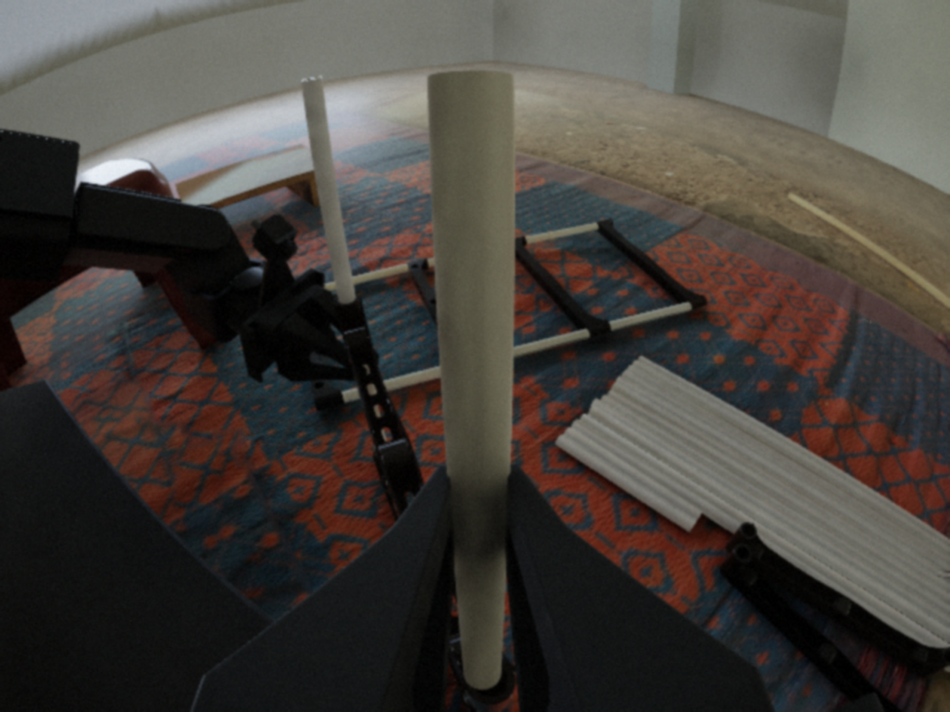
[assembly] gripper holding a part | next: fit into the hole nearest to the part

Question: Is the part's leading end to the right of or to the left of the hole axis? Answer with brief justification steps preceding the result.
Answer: Lower end at (482, 673), hole at (490, 681)
Gap along the axis ≈ 13.0 mm
Pushed straight in, it lands at (482, 680)
Its miss has a component of 8.3 px to the left
Scale that way ≈ 2.61 px/mm
Offset = 8.3 / 2.61 = 3.2 mm
So: left
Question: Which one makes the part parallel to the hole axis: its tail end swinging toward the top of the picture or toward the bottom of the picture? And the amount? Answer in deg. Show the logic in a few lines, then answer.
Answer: Lower end at (482, 673)
50 mm back along its center line: (481, 603)
If it were straight, that would be at (480, 637)
The difference has a component of 35.9 px toward the top of the picture
At about 3.27 px/mm, that's 35.9 / 3.27 = 11.0 mm
Its tail end leans asin(11.0 / 50) = 13° that way, so its lower end points toward the bottom of the picture
So: down, 13°
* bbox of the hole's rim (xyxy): [473, 665, 508, 697]
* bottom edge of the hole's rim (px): (491, 697)
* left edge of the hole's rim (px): (473, 681)
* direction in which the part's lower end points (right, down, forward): [0.02, 0.89, 0.45]
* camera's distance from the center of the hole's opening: 19.7 cm
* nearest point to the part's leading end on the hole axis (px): (491, 674)
